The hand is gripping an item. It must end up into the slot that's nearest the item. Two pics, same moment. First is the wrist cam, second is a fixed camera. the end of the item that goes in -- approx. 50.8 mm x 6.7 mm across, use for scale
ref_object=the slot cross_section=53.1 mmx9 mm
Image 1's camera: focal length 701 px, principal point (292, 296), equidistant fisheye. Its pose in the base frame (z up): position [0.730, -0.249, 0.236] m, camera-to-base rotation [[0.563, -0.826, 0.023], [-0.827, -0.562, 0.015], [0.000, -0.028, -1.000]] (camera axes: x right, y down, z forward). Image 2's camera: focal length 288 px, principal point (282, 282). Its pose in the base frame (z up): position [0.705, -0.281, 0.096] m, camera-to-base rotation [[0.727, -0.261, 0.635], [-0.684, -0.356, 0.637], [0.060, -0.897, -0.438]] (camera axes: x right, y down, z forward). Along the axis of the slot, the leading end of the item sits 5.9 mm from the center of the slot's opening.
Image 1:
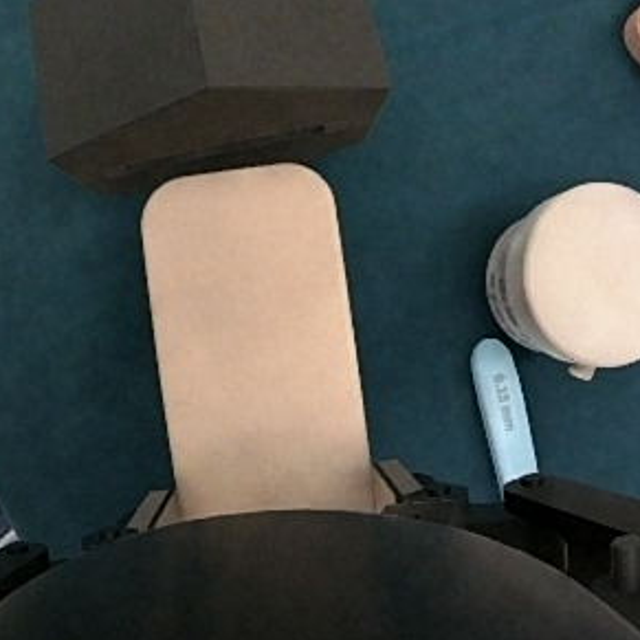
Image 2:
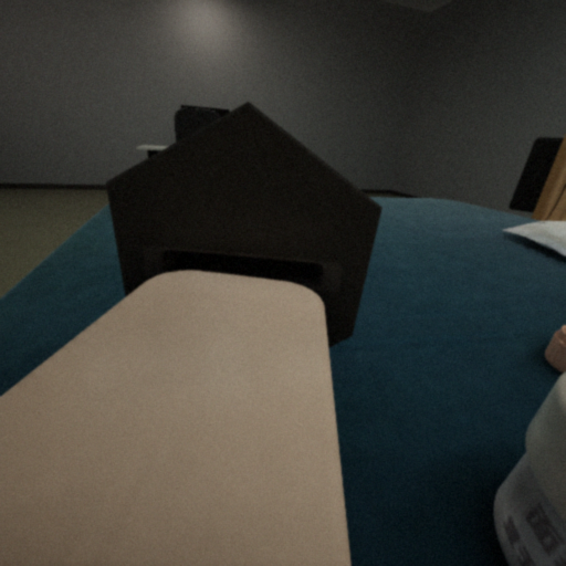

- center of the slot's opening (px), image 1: (225, 147)
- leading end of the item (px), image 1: (232, 170)
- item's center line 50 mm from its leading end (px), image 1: (257, 361)
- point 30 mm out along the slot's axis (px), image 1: (248, 260)
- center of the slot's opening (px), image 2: (243, 269)
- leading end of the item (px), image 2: (242, 283)
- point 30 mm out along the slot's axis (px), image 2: (226, 319)
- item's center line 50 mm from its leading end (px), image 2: (175, 413)
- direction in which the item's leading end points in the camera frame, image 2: [0.08, -0.41, 0.91]
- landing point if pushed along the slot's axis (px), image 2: (244, 275)
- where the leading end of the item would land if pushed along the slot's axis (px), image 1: (227, 149)
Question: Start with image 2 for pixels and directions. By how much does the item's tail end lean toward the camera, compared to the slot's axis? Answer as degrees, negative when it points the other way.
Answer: 0
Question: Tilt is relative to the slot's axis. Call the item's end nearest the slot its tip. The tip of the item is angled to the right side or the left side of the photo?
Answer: It is angled to the right side.
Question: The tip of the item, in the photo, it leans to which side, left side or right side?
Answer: right
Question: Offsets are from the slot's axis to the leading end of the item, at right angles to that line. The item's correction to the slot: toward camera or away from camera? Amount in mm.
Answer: Toward camera, 2 mm.
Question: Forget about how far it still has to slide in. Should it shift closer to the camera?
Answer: Yes
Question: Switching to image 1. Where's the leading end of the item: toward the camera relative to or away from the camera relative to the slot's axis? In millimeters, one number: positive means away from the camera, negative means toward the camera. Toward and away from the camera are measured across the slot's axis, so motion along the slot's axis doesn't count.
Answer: 2
